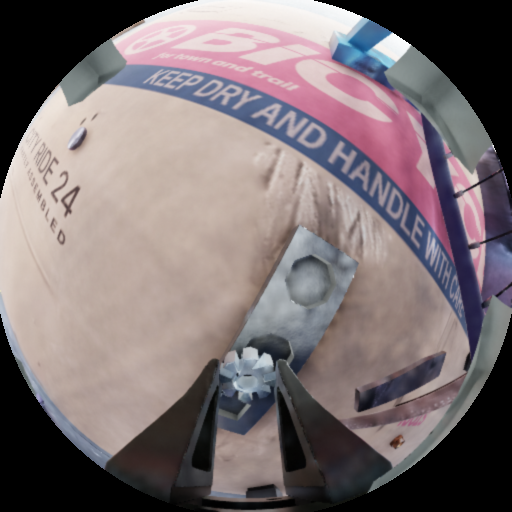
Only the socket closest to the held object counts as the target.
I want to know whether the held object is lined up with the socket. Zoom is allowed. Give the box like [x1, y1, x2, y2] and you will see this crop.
[170, 280, 330, 440]
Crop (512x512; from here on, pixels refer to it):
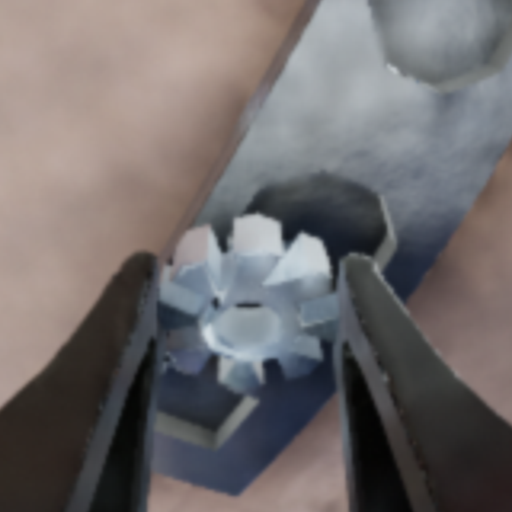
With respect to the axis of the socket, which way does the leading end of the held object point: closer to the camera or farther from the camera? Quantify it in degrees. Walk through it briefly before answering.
If it were straight, the held object would be seen about 34° from end-on
It's seen about 36° from end-on
Its back end leans 36 - 34 = 2° farther from the camera, so its leading end points closer to the camera
Answer: 2° closer
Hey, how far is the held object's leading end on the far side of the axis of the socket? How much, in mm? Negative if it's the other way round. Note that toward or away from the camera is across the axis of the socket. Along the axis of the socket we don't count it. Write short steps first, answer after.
Leading end at (248, 286), socket at (313, 246)
Gap along the axis ≈ 9.5 mm
Pushed straight in, it lands at (247, 261)
Its miss has a component of 5.7 px farther from the camera
Scale that way ≈ 4.18 px/mm
Offset = 5.7 / 4.18 = 1.4 mm
Answer: 1.4
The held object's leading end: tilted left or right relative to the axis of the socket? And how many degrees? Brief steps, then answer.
Leading end at (248, 286)
10 mm back along its center line: (249, 319)
If it were straight, that would be at (249, 317)
The difference has a component of 0.7 px left
At about 6.01 px/mm, that's 0.7 / 6.01 = 0.1 mm
Its back end leans asin(0.1 / 10) = 1° that way, so its leading end points right
Answer: 1° right
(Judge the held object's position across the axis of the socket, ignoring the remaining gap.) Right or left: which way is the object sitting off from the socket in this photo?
left
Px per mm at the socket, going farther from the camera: 4.2
